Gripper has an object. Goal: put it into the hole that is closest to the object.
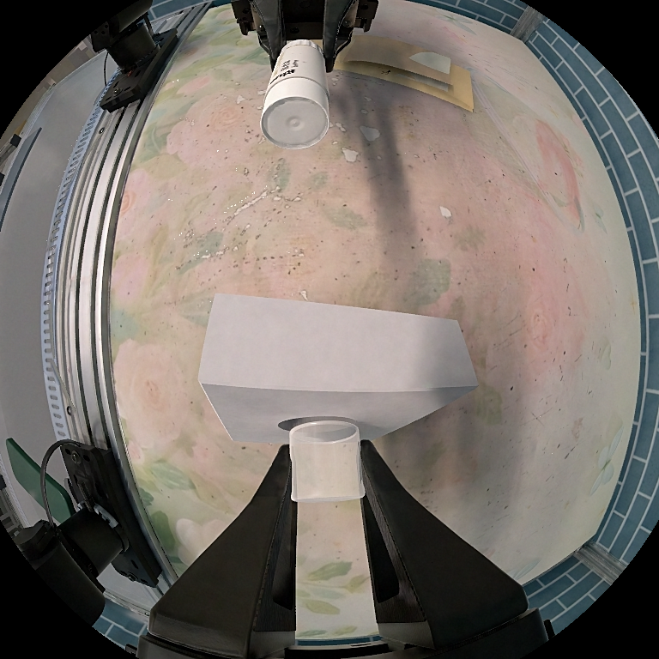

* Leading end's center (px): (324, 432)
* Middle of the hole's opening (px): (316, 425)
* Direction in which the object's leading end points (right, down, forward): [-0.06, -0.75, 0.66]
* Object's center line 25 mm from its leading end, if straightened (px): (328, 498)
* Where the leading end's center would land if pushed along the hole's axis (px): (323, 426)

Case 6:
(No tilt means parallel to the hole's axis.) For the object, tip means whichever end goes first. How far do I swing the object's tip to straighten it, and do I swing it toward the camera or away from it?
9°, toward the camera

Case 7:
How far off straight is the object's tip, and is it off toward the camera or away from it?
9°, away from the camera

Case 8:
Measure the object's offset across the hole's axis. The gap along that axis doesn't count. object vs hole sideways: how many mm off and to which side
3 mm, right

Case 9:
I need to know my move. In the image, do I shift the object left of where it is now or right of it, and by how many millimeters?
Left of it, 3 mm

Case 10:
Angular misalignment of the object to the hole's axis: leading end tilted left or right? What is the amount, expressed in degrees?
0 deg

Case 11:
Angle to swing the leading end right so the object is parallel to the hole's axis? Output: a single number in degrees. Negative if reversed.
0
